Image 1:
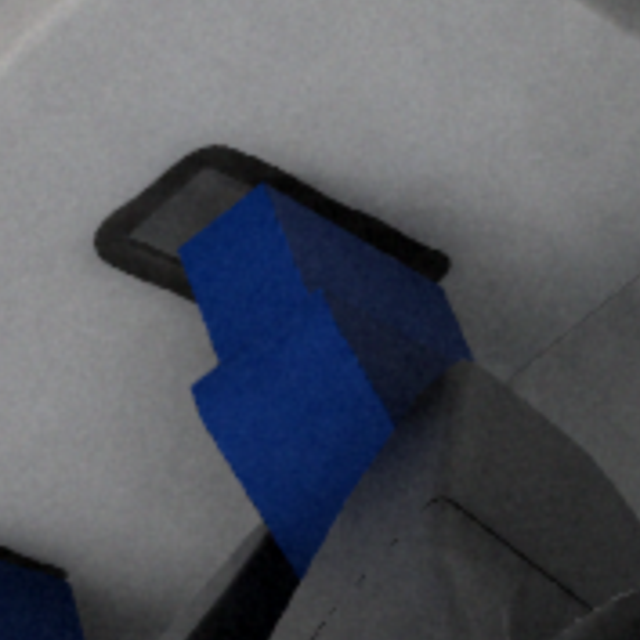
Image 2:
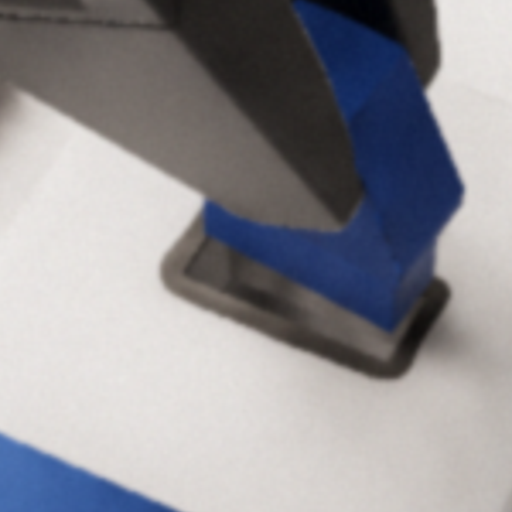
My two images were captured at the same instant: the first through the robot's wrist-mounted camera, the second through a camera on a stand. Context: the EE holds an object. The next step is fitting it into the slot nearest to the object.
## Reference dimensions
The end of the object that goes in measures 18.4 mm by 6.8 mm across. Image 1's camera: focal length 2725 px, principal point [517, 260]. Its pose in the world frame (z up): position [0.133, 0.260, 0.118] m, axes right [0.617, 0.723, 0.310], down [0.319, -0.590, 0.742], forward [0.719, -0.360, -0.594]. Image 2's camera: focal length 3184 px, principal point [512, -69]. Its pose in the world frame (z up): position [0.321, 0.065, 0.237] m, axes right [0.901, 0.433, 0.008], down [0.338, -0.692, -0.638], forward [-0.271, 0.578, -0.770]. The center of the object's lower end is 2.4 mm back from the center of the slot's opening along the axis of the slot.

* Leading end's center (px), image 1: [314, 269]
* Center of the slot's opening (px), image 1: [277, 256]
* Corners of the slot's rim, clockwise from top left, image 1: [120, 241], [207, 164], [423, 270], [340, 339]
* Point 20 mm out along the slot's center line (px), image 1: [368, 518]
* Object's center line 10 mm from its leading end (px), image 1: [367, 398]
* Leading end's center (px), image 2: [319, 253]
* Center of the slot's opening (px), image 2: [304, 284]
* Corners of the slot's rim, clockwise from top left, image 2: [223, 208], [429, 293], [387, 363], [179, 275]
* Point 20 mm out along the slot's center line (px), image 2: [293, 143]
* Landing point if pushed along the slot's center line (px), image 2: [320, 269]
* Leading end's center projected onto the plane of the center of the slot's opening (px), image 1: [304, 240]
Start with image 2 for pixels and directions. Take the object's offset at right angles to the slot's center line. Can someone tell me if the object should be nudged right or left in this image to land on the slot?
It should be nudged left.
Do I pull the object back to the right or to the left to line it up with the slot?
left
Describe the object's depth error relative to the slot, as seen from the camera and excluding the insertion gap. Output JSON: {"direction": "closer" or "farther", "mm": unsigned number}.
{"direction": "farther", "mm": 1.4}
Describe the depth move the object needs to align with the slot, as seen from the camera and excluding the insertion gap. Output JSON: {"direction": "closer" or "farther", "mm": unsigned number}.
{"direction": "closer", "mm": 1.4}
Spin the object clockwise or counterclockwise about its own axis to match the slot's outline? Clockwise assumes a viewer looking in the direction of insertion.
Counterclockwise
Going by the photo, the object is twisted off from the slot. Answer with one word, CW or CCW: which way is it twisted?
CW
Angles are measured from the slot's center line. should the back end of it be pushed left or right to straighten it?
left
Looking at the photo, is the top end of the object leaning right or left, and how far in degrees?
Right, 2°
